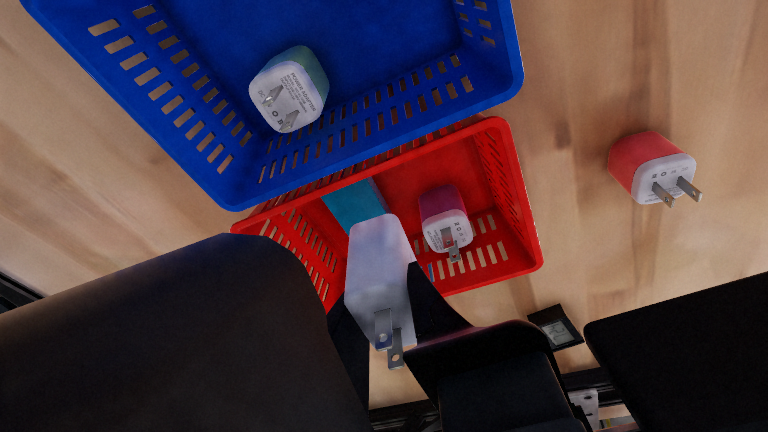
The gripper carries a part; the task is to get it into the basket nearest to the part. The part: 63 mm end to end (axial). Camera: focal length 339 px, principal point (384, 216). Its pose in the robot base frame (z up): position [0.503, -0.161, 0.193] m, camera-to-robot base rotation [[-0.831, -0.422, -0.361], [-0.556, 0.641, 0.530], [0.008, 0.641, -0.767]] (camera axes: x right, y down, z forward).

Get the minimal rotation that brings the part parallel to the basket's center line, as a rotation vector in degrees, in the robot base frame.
[-5, -2, 0]
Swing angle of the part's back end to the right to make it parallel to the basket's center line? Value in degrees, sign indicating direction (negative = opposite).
-1
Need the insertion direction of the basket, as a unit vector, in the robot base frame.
[0.00, 0.00, -1.00]
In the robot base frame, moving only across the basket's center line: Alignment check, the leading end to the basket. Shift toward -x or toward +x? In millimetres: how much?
-x, 13.4 mm
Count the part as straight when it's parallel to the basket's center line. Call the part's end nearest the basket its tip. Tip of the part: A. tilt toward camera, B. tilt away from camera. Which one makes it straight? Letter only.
A
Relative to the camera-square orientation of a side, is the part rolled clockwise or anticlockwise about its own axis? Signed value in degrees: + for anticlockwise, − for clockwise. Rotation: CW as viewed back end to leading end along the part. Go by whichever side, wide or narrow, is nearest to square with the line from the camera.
18
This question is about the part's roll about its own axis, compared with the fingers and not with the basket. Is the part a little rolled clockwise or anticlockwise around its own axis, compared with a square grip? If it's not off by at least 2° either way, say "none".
Clockwise
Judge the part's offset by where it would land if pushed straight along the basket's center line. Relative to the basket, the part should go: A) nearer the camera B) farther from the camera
B
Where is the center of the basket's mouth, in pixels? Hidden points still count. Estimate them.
(393, 250)
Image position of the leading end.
(384, 246)
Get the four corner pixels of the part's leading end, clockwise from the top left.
(346, 225), (395, 209), (419, 265), (375, 278)
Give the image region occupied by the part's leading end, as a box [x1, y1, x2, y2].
[346, 209, 419, 278]
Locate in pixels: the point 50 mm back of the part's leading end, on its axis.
(388, 328)
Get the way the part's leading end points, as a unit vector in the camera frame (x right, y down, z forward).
[-0.03, -0.57, 0.82]
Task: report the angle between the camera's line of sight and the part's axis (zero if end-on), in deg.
40°
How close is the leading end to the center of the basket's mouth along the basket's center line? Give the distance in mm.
12.6 mm
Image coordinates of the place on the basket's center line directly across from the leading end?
(394, 267)
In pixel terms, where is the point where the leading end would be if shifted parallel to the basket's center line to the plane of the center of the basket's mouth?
(384, 229)
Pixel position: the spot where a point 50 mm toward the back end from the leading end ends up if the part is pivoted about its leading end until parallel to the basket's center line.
(385, 335)
